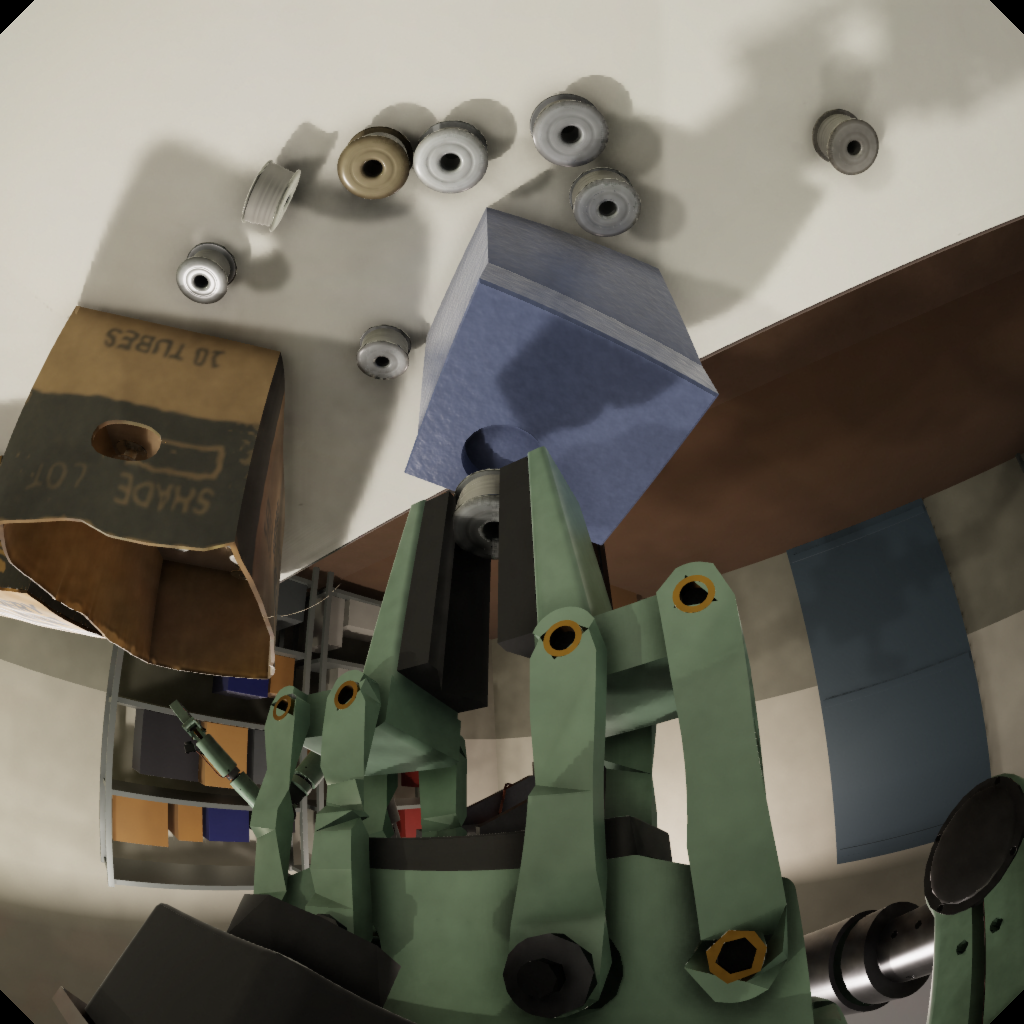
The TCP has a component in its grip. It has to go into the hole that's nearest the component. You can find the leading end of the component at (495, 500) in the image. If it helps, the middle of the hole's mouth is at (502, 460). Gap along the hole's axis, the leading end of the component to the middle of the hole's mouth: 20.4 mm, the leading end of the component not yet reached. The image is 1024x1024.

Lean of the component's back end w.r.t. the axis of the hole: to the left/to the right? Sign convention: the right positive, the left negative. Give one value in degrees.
4.3

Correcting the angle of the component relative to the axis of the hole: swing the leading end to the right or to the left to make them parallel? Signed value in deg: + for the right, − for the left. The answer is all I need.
4.3

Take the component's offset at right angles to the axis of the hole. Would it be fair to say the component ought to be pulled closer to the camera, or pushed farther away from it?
pushed

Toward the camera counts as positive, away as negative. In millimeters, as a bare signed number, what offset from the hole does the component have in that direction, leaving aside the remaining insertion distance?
1.8
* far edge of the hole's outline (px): (497, 492)
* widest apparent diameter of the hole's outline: 84 px
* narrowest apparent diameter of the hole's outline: 67 px
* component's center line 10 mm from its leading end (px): (494, 526)
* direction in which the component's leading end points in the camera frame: [0.00, -0.67, 0.75]
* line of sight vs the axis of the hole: 36.2 deg
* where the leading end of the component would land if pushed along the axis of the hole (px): (502, 455)
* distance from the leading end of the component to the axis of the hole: 1.8 mm
